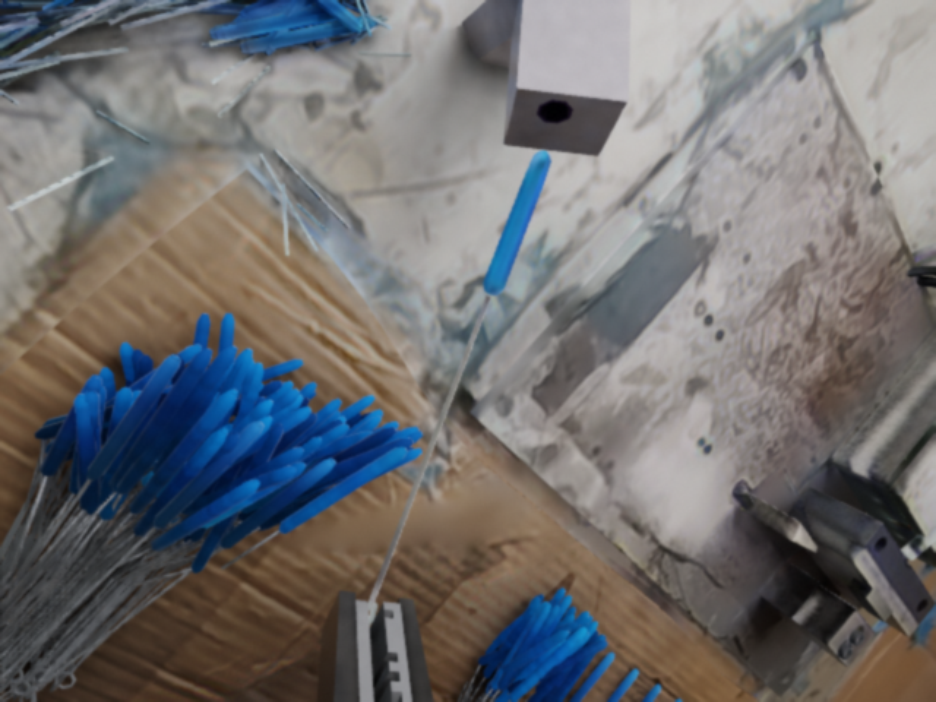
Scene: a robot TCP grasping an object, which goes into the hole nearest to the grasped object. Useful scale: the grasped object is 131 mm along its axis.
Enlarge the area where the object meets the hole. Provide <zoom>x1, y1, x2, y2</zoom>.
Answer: <zoom>450, 60, 630, 240</zoom>
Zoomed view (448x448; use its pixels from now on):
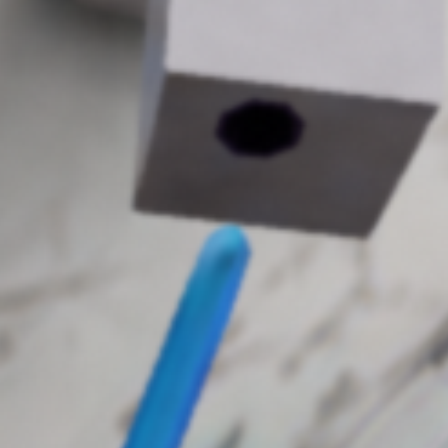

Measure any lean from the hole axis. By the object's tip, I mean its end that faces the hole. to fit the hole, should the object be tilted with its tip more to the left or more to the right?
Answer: left

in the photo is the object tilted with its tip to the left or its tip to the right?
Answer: right

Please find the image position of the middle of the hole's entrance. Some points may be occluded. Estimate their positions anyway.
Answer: [259, 129]

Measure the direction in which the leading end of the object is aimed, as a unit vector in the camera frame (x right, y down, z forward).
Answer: [0.35, -0.91, 0.22]

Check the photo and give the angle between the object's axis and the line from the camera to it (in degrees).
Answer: 56 deg

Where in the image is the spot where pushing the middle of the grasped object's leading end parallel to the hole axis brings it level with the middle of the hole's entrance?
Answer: [239, 138]

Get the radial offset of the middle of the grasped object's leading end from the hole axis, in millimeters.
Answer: 2.7 mm
